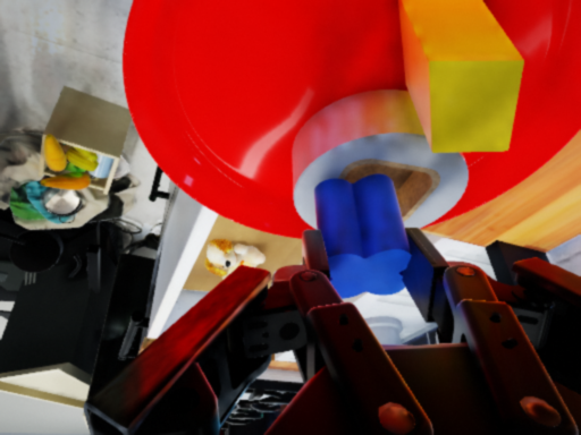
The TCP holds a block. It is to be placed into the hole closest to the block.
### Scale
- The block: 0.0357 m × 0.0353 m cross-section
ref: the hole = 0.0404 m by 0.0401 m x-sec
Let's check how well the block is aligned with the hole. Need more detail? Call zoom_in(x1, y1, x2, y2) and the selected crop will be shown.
zoom_in(220, 100, 460, 340)
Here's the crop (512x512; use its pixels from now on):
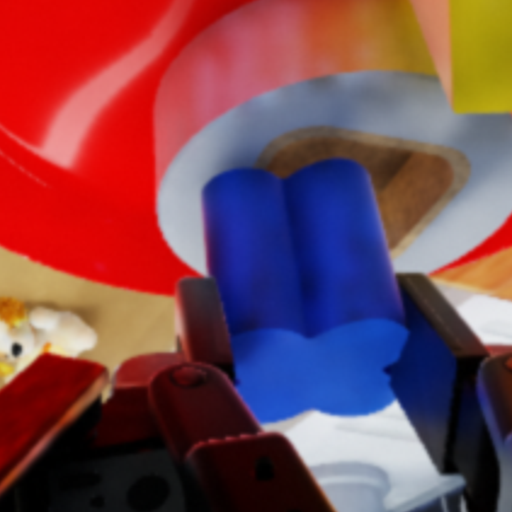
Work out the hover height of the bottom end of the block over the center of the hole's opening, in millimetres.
1.8 mm
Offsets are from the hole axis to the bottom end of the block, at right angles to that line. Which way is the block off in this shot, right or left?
It's off to the left.
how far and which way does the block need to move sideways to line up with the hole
11.9 mm right
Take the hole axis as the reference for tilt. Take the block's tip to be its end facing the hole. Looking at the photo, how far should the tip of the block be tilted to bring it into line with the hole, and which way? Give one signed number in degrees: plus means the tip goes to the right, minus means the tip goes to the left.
2°
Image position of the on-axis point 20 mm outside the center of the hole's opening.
[353, 283]
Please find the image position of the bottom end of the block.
[284, 219]
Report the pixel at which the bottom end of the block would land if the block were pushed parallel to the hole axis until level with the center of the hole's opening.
[283, 213]
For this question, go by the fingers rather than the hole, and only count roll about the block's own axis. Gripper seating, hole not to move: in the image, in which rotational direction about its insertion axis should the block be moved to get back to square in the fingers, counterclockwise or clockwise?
Clockwise
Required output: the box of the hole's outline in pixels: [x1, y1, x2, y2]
[220, 128, 473, 267]
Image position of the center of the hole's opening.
[339, 205]
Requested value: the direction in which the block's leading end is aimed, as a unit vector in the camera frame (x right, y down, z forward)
[-0.03, -0.78, 0.63]
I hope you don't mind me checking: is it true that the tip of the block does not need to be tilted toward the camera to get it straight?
No
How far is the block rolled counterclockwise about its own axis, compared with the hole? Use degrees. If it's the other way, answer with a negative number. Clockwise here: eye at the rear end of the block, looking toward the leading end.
22
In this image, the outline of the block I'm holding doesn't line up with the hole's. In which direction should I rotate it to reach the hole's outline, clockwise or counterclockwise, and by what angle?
Clockwise, 22°.
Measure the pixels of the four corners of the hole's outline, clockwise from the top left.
[289, 128], [473, 161], [378, 267], [220, 244]
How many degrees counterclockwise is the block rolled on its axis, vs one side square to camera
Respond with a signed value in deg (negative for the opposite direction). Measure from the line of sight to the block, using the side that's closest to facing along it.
-6
